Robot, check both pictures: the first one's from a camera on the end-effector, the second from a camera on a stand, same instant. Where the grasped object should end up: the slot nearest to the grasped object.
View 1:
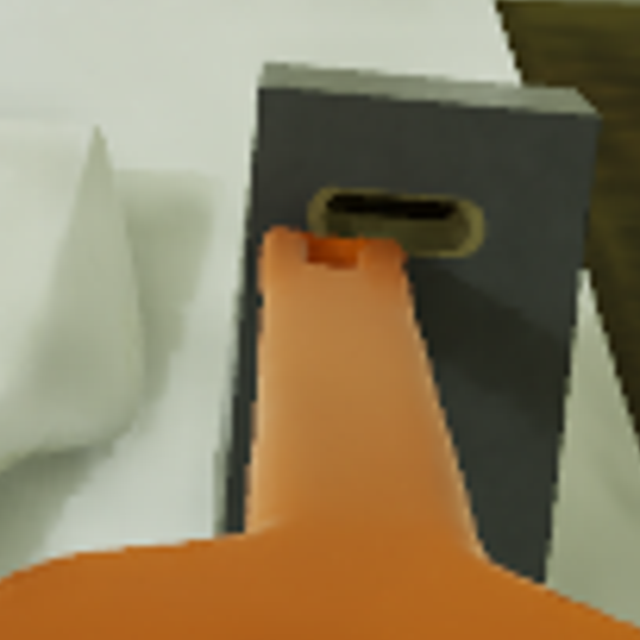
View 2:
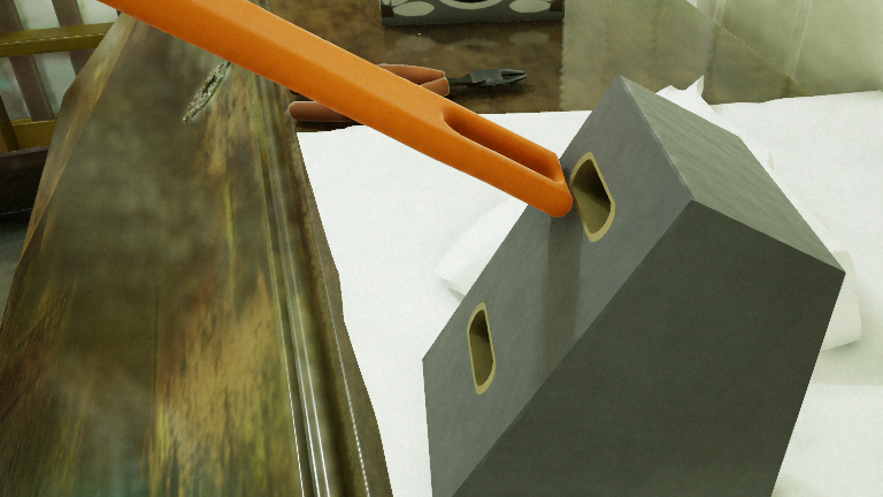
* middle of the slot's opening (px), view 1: [396, 223]
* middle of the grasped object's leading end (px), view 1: [333, 252]
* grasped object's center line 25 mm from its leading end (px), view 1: [335, 281]
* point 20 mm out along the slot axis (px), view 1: [401, 246]
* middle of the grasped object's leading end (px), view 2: [562, 188]
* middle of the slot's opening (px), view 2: [590, 195]
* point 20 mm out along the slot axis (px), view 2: [509, 158]
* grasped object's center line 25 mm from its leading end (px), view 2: [465, 143]
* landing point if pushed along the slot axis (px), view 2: [568, 191]
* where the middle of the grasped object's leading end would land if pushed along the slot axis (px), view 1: [333, 250]
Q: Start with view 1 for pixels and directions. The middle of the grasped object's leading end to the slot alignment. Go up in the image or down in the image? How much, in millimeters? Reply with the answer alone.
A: 4.3 mm up
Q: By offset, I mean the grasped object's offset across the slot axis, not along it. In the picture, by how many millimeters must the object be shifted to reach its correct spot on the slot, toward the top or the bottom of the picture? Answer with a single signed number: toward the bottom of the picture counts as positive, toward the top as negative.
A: -4.3 mm
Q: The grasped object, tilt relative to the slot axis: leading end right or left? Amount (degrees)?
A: 0.1° left
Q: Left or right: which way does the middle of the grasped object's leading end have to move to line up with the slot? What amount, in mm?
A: 10.0 mm right
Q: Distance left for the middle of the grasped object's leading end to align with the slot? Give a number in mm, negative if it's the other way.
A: -10.0
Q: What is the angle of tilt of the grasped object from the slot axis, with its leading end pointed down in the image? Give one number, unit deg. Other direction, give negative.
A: 0.8
